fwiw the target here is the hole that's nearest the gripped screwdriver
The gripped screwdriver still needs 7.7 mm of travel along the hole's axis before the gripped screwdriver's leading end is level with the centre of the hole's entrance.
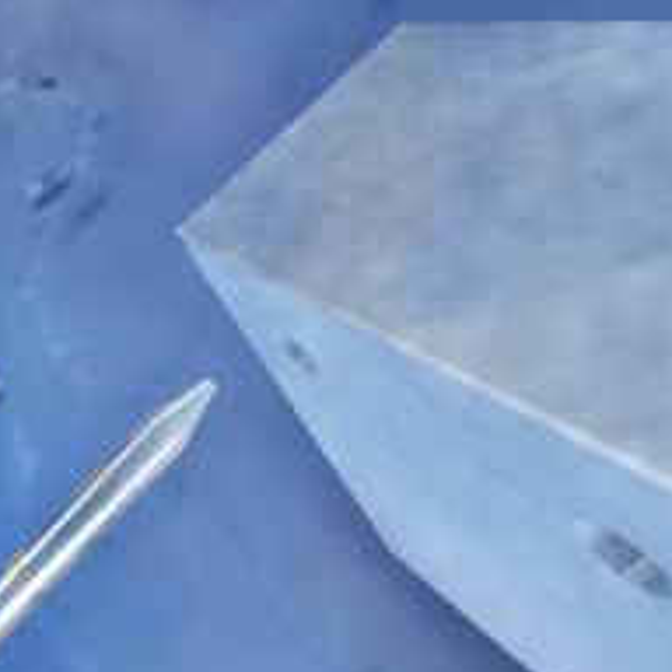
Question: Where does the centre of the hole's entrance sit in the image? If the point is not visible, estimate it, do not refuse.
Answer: (293, 351)

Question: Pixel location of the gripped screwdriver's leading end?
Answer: (211, 382)

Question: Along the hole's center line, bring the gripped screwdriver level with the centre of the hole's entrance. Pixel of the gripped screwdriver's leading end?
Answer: (261, 337)

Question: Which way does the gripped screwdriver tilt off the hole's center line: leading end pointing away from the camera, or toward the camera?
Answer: toward

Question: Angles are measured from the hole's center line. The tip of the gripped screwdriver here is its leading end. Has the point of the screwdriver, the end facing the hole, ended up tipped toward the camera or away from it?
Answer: Toward the camera

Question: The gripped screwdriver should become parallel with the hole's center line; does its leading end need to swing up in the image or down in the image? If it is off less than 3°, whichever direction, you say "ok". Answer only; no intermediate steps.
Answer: down

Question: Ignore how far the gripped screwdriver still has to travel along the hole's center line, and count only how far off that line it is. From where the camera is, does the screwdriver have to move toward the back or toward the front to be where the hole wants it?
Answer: front

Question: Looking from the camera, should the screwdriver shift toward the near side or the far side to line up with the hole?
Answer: Near side

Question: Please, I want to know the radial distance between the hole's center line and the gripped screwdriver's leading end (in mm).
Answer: 8.1 mm
